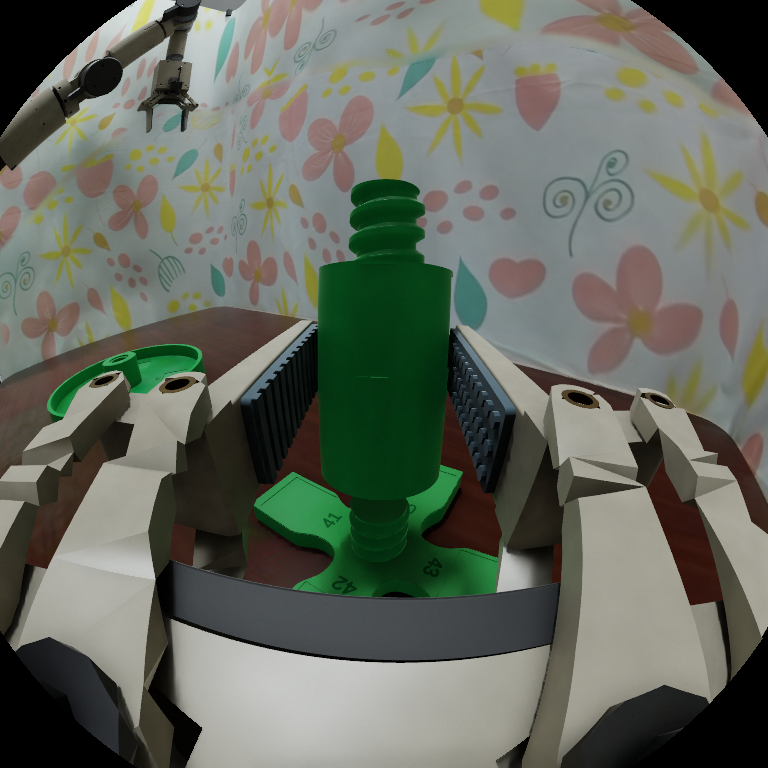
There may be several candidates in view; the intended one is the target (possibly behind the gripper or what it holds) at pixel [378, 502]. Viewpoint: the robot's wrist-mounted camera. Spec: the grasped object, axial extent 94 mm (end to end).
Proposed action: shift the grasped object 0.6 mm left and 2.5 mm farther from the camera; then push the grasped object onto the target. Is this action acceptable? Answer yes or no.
No. That move goes the wrong way. Swing the grasped object's top 12 degrees closer to the camera, pivoting on its lower end. Move the grasped object 0.6 mm left and 2.5 mm closer to the camera. Then guide it straight on.

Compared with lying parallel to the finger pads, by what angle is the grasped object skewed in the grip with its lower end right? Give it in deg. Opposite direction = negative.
0
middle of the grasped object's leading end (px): (380, 467)
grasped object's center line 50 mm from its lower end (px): (384, 324)
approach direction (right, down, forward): [-0.02, 0.91, 0.41]
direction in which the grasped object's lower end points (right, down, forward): [-0.03, 0.97, 0.22]
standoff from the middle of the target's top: 15.5 mm
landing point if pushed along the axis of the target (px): (379, 497)
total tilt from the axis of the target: 12 degrees
